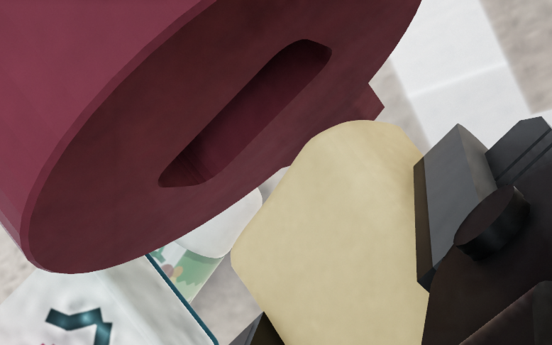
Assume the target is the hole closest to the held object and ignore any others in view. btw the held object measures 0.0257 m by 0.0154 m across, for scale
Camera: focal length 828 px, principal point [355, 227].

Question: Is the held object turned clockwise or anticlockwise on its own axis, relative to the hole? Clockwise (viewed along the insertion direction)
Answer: Anticlockwise

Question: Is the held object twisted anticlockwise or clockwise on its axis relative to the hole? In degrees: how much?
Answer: Anticlockwise, 16°

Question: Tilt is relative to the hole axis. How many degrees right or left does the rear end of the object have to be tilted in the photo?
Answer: 4° right.

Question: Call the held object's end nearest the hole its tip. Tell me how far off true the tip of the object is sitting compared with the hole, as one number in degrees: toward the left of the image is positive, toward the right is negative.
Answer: -4°

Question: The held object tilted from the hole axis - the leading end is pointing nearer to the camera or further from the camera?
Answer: Further

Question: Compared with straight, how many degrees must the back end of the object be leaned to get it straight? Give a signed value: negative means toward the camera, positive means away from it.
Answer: +16°

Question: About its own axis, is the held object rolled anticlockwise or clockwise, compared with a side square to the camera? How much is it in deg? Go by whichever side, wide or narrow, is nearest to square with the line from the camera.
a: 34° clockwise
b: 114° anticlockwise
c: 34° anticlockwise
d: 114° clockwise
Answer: c

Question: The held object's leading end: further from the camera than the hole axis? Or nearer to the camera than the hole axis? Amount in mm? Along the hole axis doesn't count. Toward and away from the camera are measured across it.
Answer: Nearer, 1.6 mm

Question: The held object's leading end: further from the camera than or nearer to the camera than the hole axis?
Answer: Nearer
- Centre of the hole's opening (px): [246, 117]
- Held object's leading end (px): [309, 189]
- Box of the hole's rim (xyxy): [145, 33, 340, 188]
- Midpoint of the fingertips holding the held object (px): [404, 314]
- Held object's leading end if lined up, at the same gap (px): [309, 192]
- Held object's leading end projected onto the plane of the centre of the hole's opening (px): [245, 113]
